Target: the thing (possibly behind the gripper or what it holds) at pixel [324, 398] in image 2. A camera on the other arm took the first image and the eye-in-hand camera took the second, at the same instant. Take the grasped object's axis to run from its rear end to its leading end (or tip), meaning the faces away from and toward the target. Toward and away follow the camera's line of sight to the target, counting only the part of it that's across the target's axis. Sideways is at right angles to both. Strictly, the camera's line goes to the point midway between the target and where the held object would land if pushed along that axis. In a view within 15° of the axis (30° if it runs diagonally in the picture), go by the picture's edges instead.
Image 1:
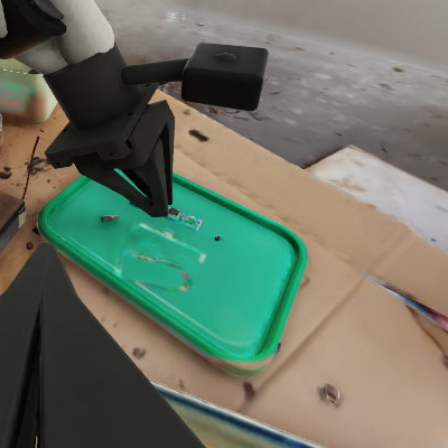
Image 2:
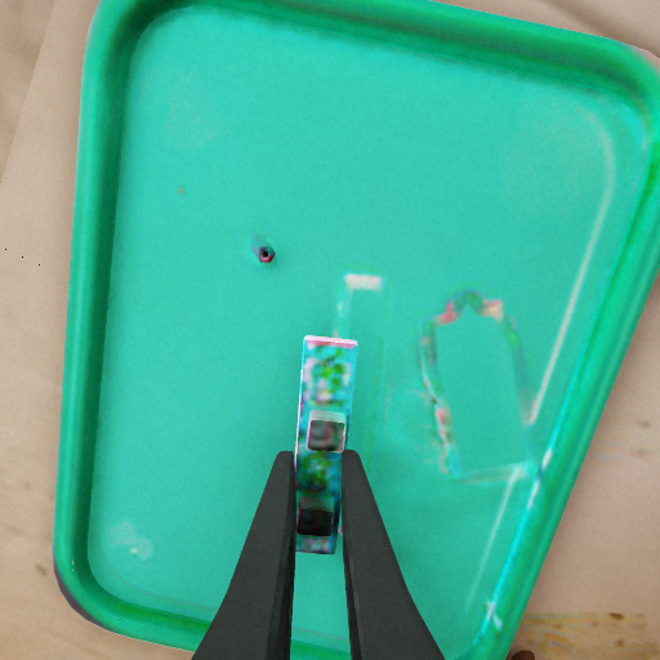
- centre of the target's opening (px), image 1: (168, 229)
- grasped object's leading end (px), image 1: (164, 212)
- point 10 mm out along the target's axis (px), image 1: (170, 221)
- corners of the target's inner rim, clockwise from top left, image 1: (36, 219), (119, 150), (304, 240), (253, 371)
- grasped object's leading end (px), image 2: (321, 451)
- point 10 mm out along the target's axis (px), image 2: (321, 413)
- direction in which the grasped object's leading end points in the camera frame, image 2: [-0.02, -0.31, 0.95]
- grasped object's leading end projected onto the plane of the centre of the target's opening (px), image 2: (325, 420)
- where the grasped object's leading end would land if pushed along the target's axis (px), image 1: (160, 227)
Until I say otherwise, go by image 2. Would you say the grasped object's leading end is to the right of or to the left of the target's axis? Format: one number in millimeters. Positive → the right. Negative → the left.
+1.4
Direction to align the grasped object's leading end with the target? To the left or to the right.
left
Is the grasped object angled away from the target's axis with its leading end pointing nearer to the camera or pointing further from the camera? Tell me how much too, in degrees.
nearer, 4.2°
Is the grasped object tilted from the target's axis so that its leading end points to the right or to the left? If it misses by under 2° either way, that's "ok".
left
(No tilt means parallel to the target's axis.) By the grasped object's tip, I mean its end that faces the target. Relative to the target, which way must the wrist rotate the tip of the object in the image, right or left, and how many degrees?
Right, 5.4 degrees
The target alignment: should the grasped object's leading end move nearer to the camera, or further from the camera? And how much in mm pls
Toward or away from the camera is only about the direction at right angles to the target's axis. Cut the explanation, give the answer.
nearer, 6.3 mm
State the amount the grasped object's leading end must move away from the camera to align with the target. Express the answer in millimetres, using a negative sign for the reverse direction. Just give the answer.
-6.3
